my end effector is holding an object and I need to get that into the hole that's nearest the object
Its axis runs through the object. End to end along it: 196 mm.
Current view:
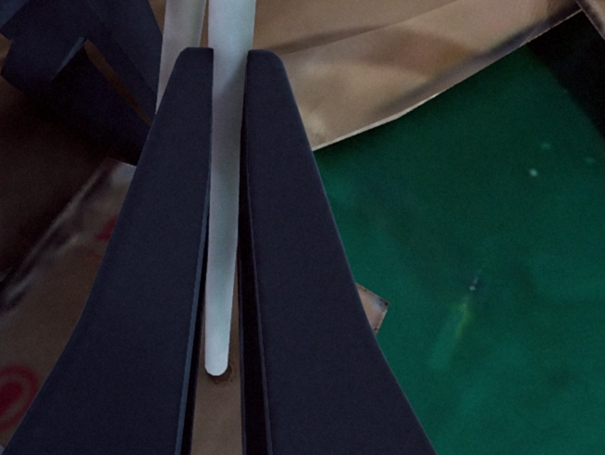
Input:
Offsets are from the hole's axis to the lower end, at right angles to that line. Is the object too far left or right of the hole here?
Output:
left
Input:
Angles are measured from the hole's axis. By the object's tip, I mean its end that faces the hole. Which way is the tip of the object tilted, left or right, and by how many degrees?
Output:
Right, 3.7 degrees
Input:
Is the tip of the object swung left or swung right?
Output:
It's swung right.
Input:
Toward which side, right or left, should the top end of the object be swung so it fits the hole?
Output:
right
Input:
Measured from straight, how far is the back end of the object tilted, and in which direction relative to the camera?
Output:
1.8°, away from the camera
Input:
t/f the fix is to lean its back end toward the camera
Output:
true
